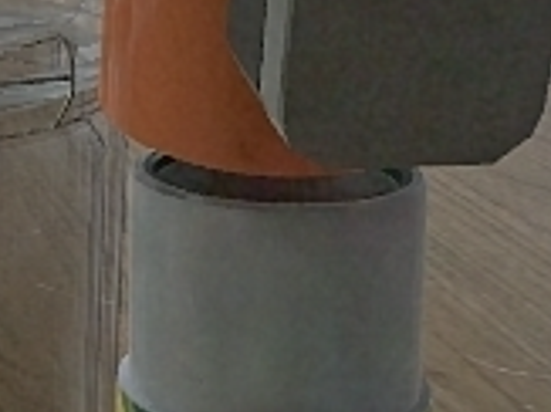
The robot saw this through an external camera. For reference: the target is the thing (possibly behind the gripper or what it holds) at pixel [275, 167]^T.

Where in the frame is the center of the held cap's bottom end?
(256, 106)
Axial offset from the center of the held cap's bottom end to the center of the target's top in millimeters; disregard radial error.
5.2 mm
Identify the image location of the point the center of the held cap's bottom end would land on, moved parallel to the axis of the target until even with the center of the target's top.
(255, 166)
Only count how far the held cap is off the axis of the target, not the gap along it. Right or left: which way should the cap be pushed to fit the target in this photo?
It should be pushed to the right.
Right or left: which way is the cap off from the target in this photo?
It's off to the left.
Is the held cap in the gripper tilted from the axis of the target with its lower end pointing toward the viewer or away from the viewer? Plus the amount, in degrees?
away, 11°
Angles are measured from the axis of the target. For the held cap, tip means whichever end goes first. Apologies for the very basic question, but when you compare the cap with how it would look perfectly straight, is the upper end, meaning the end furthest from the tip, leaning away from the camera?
No
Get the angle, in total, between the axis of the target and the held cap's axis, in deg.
12°
